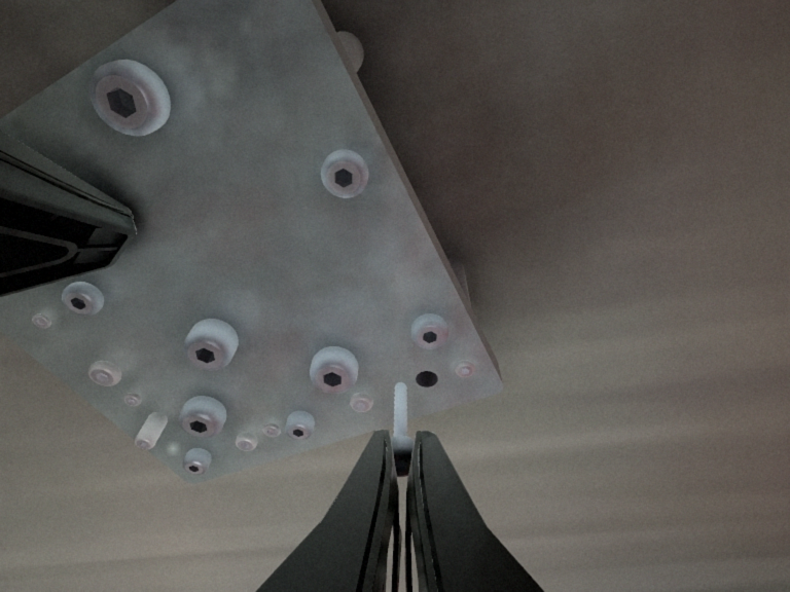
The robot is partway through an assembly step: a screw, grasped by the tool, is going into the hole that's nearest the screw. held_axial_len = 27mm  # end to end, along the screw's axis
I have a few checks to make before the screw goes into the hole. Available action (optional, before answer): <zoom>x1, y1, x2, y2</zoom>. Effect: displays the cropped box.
<zoom>310, 330, 500, 520</zoom>
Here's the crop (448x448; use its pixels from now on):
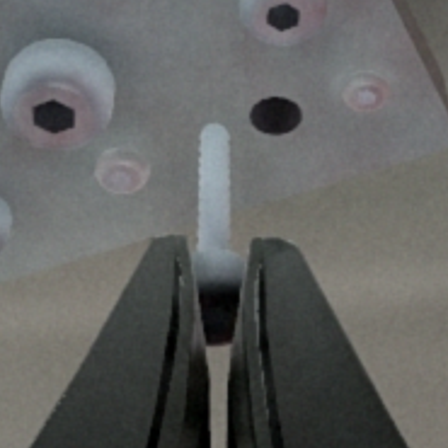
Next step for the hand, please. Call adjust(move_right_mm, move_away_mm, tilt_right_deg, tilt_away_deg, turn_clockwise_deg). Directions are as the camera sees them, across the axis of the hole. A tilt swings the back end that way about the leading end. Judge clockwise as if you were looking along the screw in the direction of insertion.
adjust(7.0, 2.5, -1, 9, 0)
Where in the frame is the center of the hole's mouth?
(275, 116)
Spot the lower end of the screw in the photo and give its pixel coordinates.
(214, 132)
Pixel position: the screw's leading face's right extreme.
(229, 132)
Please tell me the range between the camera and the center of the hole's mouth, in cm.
12.9 cm
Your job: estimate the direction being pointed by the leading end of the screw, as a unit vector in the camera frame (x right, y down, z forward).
[0.01, -0.43, 0.90]
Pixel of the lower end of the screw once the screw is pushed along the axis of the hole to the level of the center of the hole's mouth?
(215, 100)
